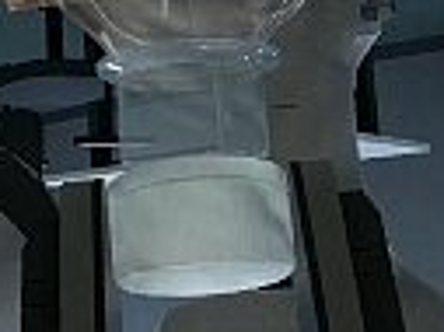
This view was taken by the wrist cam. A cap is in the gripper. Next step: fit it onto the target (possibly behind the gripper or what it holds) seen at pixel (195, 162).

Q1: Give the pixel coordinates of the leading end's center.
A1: (196, 185)
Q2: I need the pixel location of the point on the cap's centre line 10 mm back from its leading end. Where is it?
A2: (201, 243)
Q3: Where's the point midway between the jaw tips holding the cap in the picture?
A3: (201, 227)
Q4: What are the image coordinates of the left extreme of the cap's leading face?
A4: (105, 192)
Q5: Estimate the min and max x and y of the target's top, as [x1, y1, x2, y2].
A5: [121, 153, 270, 170]
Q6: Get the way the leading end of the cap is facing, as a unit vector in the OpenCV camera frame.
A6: [-0.10, -0.96, 0.27]
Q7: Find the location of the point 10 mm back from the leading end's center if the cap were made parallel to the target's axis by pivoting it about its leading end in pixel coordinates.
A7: (201, 245)
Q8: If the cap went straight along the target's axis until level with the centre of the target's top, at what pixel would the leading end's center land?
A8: (195, 162)
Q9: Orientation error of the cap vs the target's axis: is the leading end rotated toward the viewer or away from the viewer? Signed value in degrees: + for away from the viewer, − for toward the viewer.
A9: 14
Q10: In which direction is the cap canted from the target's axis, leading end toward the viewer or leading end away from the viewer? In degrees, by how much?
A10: 14 degrees away
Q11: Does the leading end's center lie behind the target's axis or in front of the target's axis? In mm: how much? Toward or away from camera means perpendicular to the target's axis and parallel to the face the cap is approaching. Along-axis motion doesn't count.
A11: Can't tell exactly from this view: probably between 5 mm in front and 22 mm behind. A closer look or another angle would help.
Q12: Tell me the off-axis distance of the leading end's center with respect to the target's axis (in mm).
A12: 0
